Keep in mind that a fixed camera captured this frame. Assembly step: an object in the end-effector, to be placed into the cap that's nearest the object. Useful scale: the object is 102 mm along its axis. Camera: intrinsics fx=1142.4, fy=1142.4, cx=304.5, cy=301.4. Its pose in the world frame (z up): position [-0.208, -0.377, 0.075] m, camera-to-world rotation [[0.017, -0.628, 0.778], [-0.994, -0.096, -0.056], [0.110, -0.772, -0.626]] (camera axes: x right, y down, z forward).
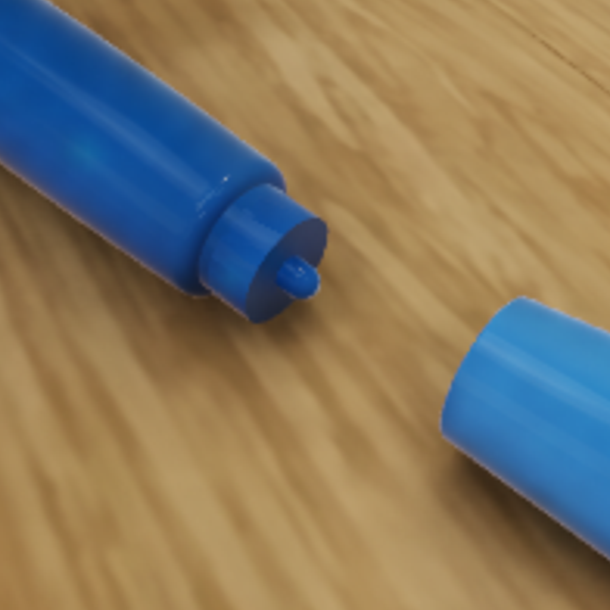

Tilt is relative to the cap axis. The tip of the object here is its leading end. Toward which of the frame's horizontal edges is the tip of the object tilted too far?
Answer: Toward the bottom edge
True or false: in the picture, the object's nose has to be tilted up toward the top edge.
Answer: True
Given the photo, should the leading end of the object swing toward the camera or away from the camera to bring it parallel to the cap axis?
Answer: Toward
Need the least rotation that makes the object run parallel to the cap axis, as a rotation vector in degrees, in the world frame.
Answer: [-5, 4, 1]
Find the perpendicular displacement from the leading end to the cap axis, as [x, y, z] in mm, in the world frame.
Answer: [-0.9, 0.7, 3.4]
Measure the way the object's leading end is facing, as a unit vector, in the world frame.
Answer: [-0.62, -0.78, -0.10]
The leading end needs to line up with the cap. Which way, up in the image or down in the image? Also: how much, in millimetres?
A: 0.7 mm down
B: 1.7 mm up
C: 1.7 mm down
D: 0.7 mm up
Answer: B
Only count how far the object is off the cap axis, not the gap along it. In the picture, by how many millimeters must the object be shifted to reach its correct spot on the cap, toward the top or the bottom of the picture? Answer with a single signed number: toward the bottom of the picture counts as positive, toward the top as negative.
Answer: -1.7 mm
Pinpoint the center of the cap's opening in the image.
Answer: (484, 367)
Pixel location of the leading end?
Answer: (316, 291)
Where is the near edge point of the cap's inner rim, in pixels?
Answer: (466, 356)
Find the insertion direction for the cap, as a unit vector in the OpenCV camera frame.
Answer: [0.78, 0.46, -0.43]
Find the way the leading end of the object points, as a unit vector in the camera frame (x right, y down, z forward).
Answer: [0.75, 0.55, -0.37]
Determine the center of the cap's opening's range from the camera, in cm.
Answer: 10.2 cm
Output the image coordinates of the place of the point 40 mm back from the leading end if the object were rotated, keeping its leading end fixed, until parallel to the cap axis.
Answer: (37, 129)
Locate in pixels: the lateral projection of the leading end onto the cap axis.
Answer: (313, 269)
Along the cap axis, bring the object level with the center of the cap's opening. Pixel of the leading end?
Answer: (483, 389)
